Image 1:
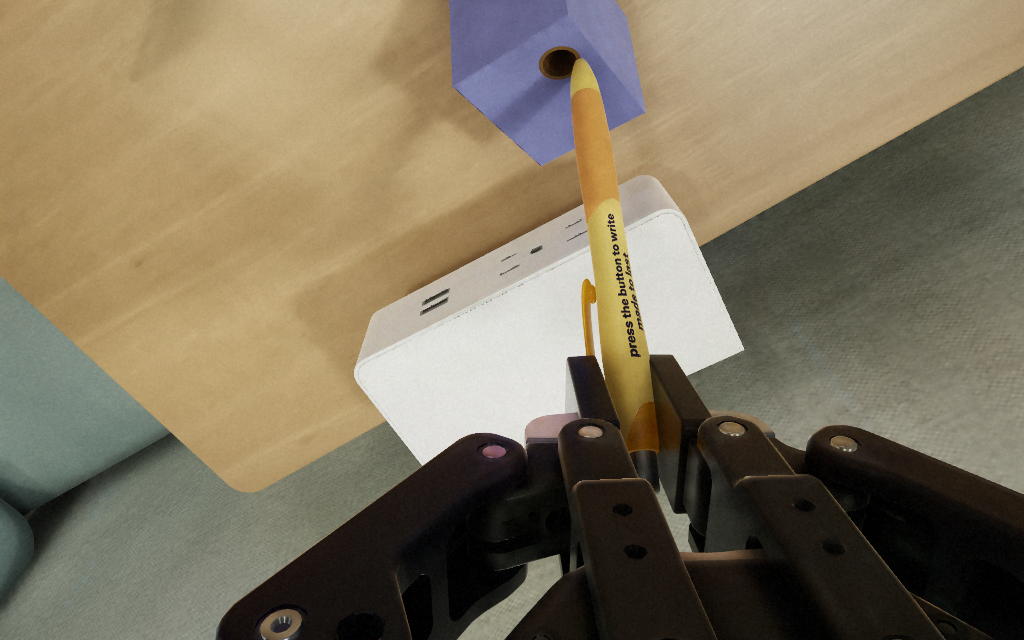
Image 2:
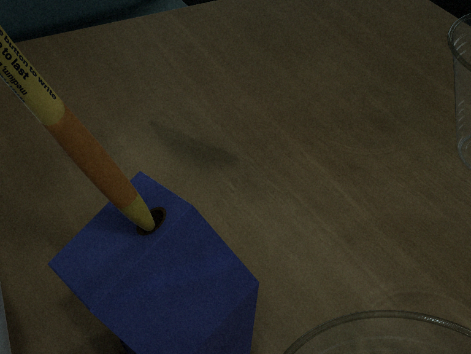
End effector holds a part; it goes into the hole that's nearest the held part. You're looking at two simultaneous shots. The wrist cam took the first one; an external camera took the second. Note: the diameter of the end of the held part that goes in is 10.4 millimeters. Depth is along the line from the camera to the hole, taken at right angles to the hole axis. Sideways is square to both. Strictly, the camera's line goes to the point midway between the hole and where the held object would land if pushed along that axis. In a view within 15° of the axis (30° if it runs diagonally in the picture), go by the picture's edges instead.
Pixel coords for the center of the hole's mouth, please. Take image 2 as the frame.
[151, 221]

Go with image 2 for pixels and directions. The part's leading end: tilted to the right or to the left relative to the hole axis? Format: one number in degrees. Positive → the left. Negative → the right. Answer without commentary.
2

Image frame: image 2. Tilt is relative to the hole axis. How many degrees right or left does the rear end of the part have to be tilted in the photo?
2° left.

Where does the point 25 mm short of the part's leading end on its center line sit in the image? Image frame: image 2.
[112, 182]

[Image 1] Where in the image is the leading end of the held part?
[580, 63]

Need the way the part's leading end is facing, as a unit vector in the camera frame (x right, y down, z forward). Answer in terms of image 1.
[-0.06, -0.87, 0.48]

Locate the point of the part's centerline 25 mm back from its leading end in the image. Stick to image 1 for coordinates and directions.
[589, 120]

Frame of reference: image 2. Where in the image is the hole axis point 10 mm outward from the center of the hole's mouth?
[135, 204]

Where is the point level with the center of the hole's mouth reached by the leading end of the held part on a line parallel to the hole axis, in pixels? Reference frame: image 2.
[154, 230]

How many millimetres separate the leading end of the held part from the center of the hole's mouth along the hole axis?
2.1 mm

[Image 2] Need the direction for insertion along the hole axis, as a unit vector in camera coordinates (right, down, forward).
[0.51, 0.65, 0.56]

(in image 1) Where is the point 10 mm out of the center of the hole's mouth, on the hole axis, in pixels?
[562, 86]

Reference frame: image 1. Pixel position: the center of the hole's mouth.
[559, 63]

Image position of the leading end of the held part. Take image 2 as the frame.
[150, 227]

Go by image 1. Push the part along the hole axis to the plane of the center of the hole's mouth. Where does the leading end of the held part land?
[579, 58]

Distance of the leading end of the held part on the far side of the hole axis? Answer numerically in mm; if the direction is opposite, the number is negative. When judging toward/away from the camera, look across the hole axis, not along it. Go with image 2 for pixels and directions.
-6.3

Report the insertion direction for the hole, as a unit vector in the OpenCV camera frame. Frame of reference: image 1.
[-0.07, -0.89, 0.45]

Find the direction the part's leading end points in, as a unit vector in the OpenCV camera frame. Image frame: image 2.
[0.49, 0.67, 0.57]

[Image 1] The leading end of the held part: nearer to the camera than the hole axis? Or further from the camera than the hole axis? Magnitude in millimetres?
0.5 mm nearer

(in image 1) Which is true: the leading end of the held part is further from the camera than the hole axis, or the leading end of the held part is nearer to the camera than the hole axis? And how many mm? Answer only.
0.5 mm nearer
